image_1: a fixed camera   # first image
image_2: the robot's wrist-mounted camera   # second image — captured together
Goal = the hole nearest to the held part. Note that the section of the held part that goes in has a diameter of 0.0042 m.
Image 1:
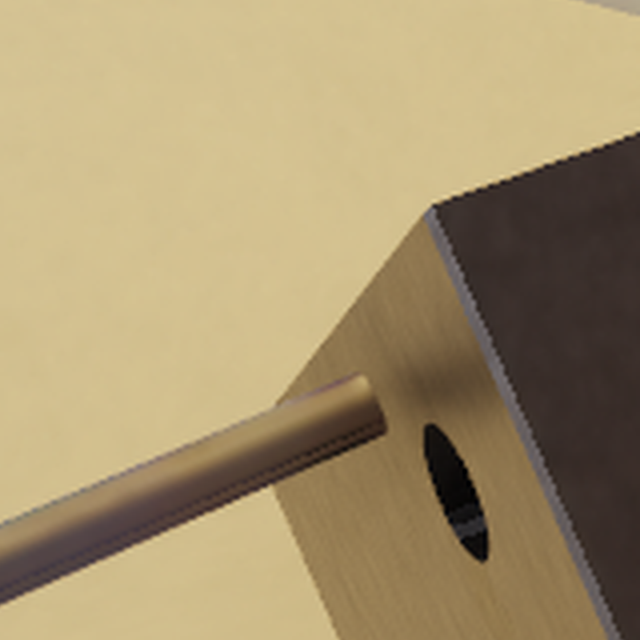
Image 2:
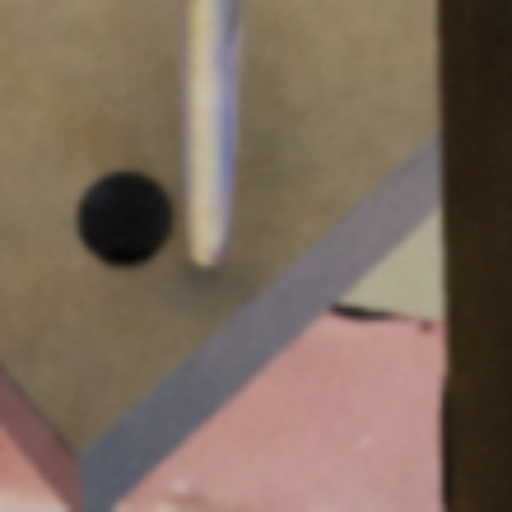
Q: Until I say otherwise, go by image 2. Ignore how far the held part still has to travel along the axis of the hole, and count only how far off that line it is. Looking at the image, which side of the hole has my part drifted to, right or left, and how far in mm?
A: Right, 7 mm
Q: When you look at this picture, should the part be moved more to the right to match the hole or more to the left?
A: left
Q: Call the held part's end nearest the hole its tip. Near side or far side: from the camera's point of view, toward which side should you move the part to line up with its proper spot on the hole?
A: Far side
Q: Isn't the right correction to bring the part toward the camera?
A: No
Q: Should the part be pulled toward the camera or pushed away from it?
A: pushed
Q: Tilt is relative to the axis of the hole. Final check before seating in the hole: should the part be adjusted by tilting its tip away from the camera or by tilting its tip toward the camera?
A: It should be adjusted by tilting its tip 3° away from the camera.
